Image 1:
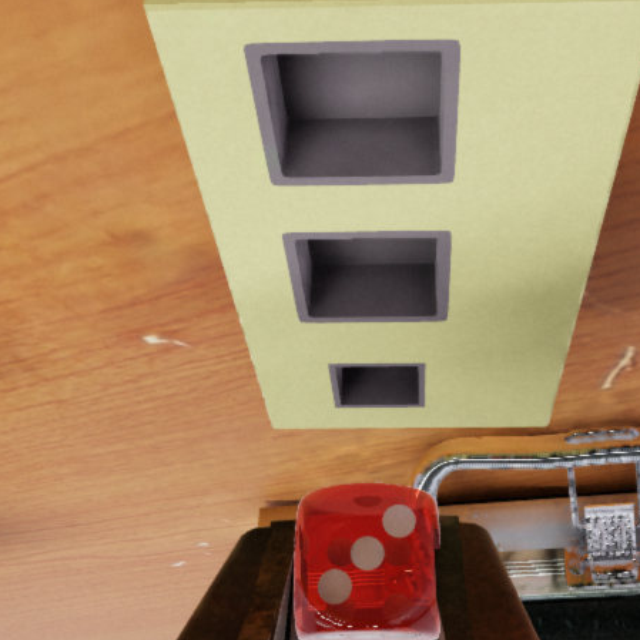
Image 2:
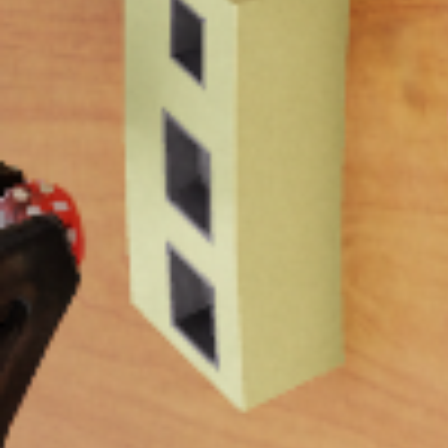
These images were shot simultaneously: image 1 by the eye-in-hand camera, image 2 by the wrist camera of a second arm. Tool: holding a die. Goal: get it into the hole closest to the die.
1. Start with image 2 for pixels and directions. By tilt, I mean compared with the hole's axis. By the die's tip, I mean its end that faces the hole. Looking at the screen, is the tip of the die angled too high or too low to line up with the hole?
Too low
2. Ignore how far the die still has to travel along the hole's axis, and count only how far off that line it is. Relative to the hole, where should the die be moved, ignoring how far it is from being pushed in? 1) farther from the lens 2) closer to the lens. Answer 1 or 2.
2
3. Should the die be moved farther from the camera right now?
No
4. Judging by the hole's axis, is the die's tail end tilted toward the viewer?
yes
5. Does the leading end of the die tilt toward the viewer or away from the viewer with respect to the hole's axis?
away
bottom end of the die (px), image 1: [368, 499]
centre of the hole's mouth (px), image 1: [370, 280]
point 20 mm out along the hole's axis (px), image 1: [367, 409]
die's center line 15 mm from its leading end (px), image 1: [368, 632]
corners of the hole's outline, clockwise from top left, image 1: [293, 239], [440, 237], [437, 316], [308, 317]
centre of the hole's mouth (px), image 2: [187, 176]
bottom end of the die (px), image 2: [68, 229]
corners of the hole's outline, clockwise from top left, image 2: [165, 115], [208, 155], [210, 237], [167, 196]
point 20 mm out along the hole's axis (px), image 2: [115, 203]
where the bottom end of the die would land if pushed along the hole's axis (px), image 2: [186, 184]
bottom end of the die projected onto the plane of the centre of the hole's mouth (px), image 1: [372, 272]
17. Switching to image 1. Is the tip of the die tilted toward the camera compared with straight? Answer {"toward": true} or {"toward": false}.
{"toward": true}
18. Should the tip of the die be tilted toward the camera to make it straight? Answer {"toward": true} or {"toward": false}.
{"toward": false}
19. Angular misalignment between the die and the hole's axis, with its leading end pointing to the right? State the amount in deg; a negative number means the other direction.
-1
